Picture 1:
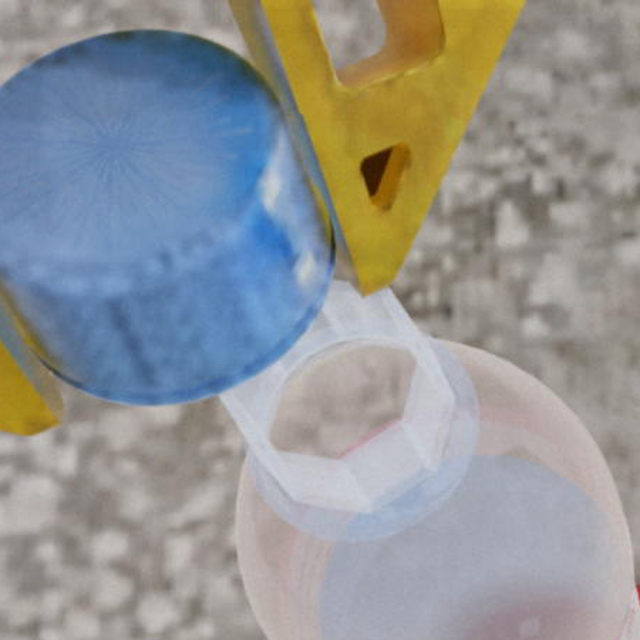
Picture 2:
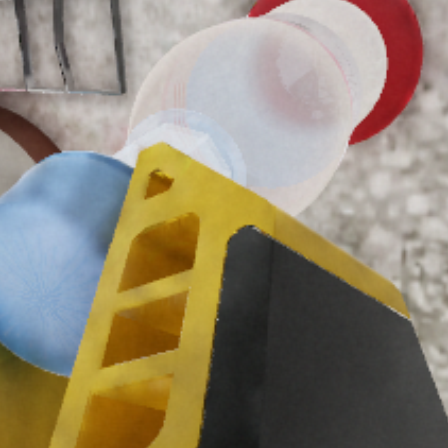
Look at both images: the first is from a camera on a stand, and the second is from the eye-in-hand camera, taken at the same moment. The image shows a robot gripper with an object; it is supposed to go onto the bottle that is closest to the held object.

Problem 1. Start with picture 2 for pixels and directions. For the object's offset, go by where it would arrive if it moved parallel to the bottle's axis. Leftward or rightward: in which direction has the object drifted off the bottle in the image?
Rightward

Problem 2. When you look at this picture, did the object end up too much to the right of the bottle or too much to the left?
right

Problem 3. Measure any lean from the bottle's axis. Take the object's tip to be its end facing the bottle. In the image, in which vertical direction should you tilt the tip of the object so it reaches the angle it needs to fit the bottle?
Down

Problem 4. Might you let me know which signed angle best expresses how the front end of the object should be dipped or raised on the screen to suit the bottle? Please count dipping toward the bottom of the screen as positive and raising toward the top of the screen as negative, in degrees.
+9°

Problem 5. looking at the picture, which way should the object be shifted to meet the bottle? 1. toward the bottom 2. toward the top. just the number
1

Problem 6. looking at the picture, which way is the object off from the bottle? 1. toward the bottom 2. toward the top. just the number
2

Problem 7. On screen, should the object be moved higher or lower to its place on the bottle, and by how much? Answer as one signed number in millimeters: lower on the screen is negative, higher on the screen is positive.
-5.2 mm
